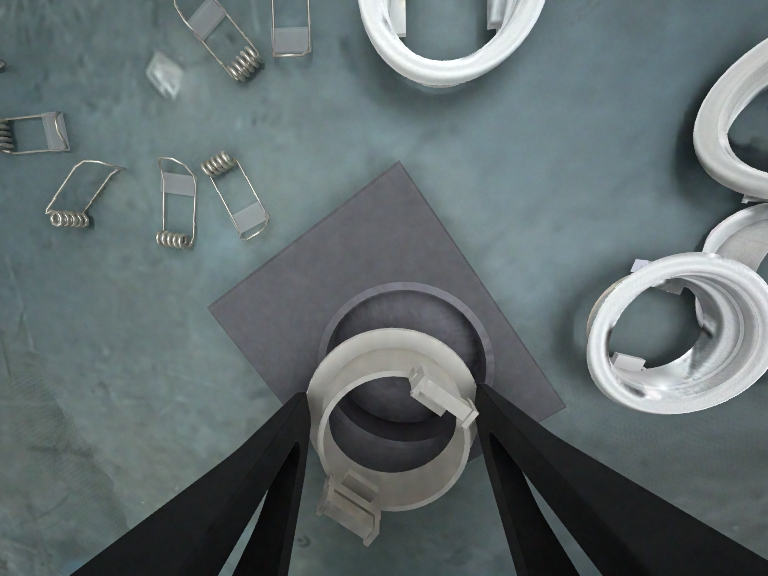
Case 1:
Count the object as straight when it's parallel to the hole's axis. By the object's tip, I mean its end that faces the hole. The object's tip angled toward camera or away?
away
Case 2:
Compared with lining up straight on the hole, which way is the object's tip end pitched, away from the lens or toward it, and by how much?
Away from the lens, 1.6°
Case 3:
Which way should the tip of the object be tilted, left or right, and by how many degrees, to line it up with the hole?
Right, 4.1 degrees
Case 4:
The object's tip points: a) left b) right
a
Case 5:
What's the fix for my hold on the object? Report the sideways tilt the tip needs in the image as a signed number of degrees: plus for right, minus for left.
4.1°
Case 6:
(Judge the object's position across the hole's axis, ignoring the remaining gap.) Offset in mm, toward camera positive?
-10 mm
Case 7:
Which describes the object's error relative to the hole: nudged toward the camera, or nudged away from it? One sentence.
It's nudged away from the camera.
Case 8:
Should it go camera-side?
Yes.
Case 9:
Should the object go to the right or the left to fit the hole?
It should go to the right.
